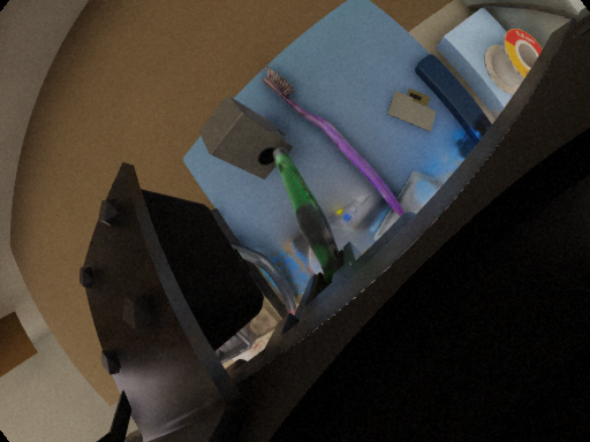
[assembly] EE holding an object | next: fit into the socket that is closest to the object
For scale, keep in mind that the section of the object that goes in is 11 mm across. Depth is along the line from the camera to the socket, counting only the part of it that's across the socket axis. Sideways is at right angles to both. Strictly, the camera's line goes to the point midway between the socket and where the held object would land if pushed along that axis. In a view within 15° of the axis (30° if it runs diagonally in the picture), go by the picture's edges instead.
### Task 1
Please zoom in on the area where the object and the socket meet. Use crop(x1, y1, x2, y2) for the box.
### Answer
crop(240, 90, 360, 210)
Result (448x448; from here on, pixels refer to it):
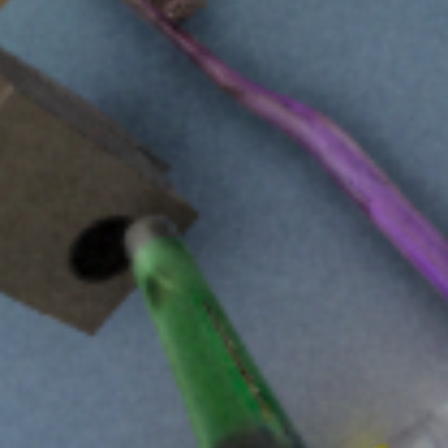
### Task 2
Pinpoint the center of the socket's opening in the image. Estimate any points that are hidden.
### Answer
[106, 250]
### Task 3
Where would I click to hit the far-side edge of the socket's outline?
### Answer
[121, 268]
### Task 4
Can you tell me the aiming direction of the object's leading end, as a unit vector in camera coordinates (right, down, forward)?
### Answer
[-0.34, -0.78, 0.52]
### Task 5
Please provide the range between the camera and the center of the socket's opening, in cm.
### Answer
16.7 cm
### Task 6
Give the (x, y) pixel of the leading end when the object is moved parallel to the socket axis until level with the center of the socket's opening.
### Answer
[140, 224]
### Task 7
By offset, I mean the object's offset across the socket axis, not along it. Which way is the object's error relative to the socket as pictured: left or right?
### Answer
Right
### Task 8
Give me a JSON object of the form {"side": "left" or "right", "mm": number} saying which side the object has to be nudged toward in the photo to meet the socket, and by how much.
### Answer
{"side": "left", "mm": 8}
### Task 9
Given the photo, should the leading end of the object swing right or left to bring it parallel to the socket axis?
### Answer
left
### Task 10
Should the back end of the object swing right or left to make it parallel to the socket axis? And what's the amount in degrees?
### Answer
9 deg right
